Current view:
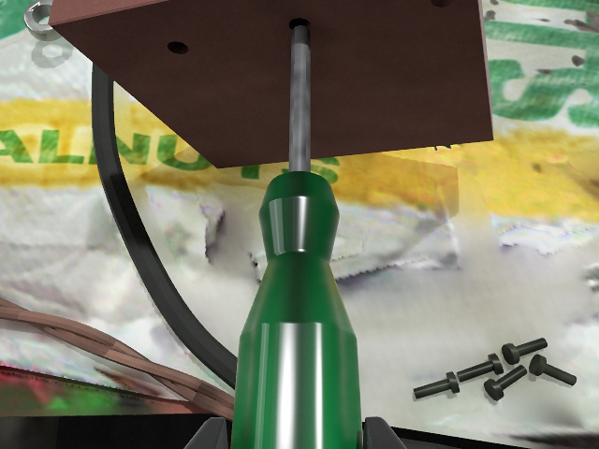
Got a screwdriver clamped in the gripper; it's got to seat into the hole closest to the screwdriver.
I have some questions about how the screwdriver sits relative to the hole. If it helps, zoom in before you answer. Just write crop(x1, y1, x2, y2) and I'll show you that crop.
crop(210, 0, 380, 170)
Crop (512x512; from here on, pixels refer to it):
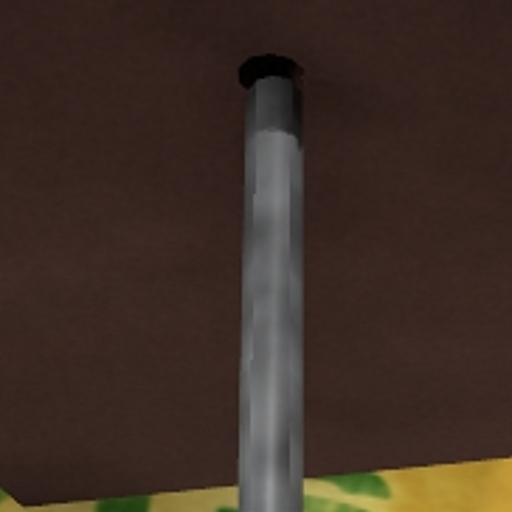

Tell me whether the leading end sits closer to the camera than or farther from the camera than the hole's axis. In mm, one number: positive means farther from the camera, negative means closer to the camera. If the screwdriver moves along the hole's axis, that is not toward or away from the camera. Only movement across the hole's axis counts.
0.8

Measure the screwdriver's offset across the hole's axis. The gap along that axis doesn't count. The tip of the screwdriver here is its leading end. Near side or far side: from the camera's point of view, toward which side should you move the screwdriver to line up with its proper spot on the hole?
Near side

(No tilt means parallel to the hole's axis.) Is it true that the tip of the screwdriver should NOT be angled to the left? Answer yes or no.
yes

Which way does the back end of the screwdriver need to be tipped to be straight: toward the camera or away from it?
The back end needs to be tipped away from the camera.

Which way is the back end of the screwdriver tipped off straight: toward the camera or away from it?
The back end is tipped toward the camera.

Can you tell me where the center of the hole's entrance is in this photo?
(271, 76)

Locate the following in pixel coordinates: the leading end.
(274, 94)

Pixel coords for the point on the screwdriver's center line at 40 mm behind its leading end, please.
(271, 463)

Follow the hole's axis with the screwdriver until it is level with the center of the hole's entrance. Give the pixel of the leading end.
(275, 82)

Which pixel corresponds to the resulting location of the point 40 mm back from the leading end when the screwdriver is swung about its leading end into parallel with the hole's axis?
(248, 508)
